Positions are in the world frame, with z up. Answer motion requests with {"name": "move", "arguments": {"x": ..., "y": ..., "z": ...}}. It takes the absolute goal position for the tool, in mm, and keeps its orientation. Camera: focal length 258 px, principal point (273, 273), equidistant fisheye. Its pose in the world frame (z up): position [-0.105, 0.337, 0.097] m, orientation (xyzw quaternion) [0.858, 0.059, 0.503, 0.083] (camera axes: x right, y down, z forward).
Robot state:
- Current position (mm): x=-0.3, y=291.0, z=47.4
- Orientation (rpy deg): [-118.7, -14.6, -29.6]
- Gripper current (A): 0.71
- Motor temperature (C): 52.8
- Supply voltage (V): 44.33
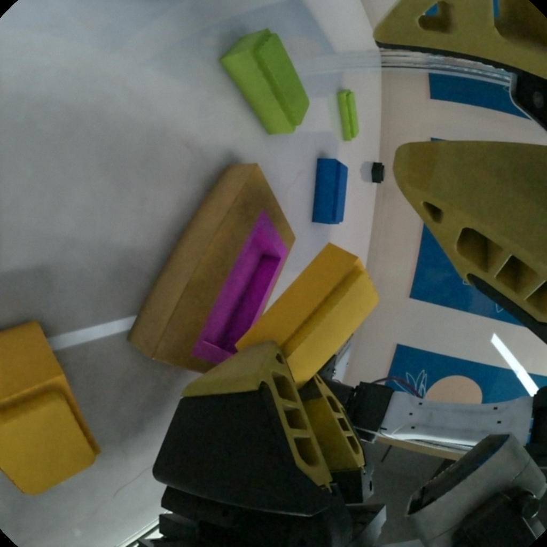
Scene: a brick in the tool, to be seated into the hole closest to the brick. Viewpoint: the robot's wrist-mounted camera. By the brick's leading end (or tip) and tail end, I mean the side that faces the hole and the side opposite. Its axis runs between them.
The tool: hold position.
{"name": "move", "arguments": {"x": -0.3, "y": 291.0, "z": 47.4}}
